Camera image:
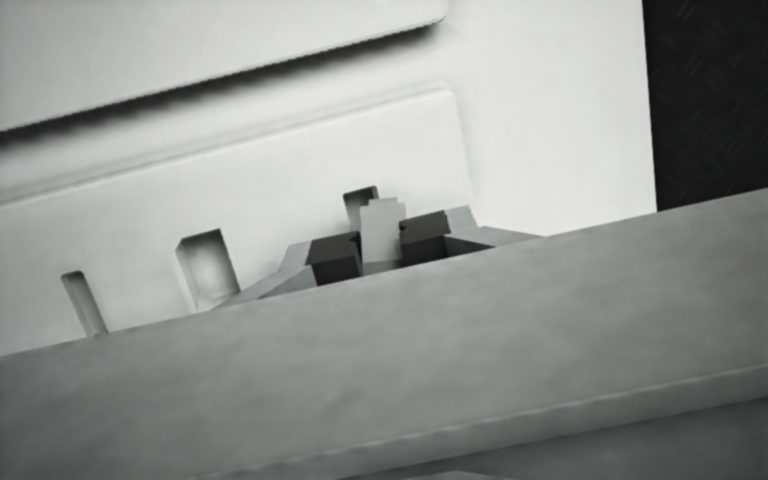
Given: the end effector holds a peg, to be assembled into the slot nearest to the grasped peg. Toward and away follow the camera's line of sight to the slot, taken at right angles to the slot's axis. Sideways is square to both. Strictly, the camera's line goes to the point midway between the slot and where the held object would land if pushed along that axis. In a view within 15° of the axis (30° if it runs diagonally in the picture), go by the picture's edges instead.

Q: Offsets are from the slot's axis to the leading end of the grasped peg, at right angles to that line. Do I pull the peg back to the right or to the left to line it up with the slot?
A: left
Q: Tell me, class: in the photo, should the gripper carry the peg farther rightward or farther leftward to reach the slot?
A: It should carry it farther leftward.
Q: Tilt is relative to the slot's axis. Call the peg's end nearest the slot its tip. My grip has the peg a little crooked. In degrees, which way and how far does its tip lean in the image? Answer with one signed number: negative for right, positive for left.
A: -10°
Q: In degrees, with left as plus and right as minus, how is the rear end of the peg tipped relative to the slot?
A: +10°
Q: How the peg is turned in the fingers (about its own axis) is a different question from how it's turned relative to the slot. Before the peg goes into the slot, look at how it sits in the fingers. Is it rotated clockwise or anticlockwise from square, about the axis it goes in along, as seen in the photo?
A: It's rotated clockwise from square.
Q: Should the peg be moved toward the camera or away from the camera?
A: toward the camera
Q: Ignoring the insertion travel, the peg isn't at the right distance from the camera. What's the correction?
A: Bring it closer to the camera.
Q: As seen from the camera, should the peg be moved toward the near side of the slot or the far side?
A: near
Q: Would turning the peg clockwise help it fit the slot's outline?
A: No.
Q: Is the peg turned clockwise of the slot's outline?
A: Yes.
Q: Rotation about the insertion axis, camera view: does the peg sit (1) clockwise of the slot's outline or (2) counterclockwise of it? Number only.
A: 1
